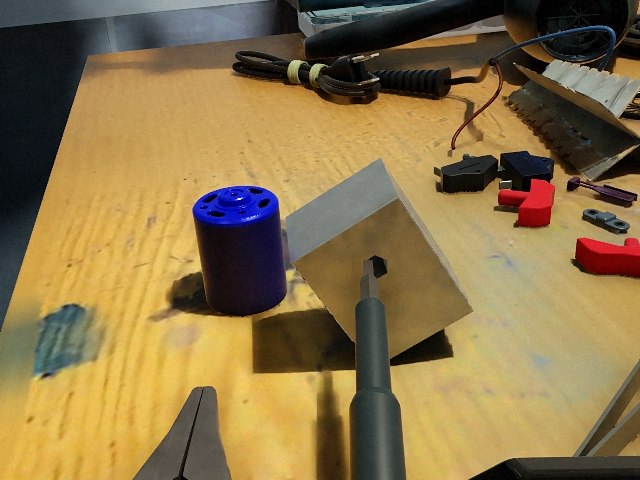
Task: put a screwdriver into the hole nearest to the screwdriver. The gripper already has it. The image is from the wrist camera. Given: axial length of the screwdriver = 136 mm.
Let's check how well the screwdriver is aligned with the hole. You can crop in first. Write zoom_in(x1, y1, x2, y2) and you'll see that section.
zoom_in(310, 210, 440, 340)
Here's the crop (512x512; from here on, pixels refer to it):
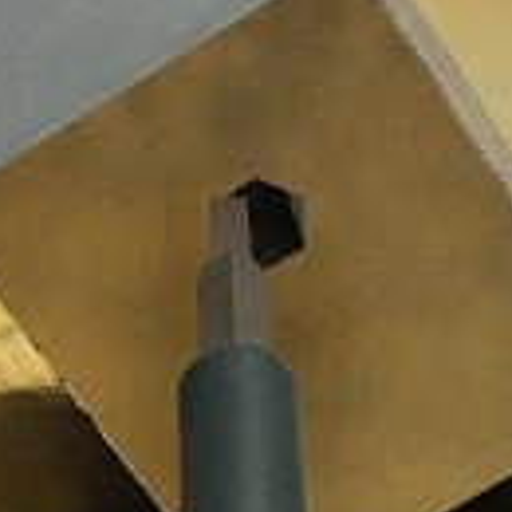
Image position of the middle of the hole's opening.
(257, 226)
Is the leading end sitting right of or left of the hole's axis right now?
Left
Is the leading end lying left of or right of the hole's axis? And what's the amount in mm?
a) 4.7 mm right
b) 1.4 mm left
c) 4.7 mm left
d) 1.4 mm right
b
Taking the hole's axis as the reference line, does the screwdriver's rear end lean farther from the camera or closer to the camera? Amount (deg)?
Farther, 7.2°
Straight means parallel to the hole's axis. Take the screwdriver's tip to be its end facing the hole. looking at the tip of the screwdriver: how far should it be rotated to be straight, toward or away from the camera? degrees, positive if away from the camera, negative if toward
+7.2°
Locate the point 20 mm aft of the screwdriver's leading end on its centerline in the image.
(237, 412)
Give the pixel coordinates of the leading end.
(227, 200)
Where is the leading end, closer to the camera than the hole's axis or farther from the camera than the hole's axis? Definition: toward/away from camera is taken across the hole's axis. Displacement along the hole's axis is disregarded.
Closer
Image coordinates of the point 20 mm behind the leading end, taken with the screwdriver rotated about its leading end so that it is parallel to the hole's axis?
(278, 367)
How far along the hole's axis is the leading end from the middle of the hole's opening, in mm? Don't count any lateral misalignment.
2.2 mm
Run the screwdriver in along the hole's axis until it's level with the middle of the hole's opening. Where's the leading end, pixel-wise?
(222, 183)
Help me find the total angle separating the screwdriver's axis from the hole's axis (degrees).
11.4°
